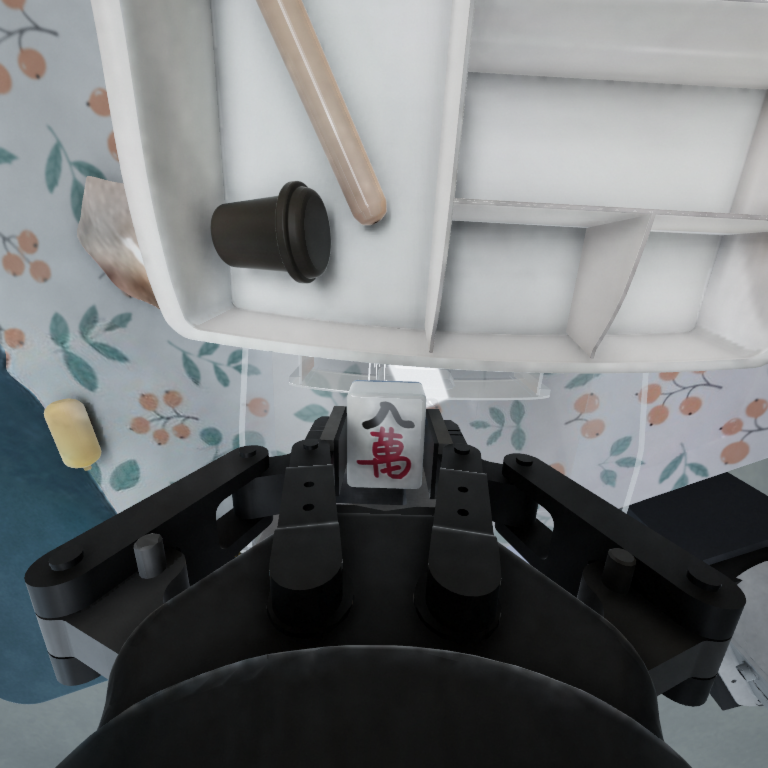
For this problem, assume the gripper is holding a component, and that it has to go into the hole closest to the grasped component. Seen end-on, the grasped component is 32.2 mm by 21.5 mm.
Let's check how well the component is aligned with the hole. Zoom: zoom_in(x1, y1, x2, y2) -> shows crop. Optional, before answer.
zoom_in(260, 340, 480, 560)
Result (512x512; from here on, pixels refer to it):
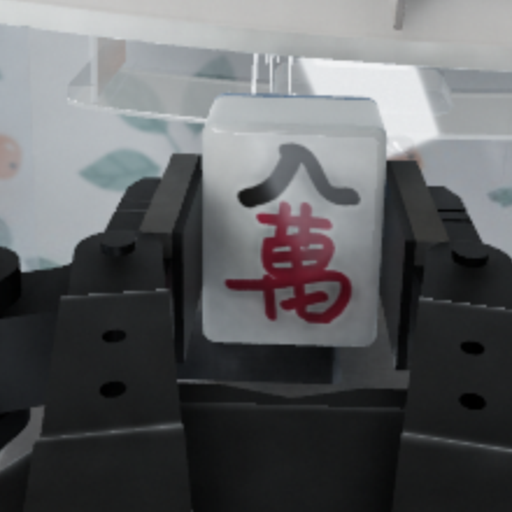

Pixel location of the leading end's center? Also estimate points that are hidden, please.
(290, 318)

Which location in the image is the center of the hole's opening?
(252, 344)

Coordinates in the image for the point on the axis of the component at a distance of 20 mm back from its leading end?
(292, 224)

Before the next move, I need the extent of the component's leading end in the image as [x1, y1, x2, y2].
[203, 289, 374, 350]

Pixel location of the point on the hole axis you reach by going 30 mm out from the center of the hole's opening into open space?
(255, 208)

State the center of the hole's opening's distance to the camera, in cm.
17.7 cm

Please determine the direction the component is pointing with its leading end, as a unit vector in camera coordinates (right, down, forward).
[-0.02, 0.96, 0.27]

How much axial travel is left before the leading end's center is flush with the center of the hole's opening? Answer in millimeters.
7.6 mm

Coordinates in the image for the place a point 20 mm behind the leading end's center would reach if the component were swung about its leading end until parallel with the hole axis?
(293, 225)

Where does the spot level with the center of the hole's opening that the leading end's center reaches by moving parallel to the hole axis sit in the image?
(288, 351)

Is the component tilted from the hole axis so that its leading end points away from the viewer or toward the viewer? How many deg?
toward, 2 deg

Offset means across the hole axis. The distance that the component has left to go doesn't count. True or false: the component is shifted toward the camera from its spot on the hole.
True
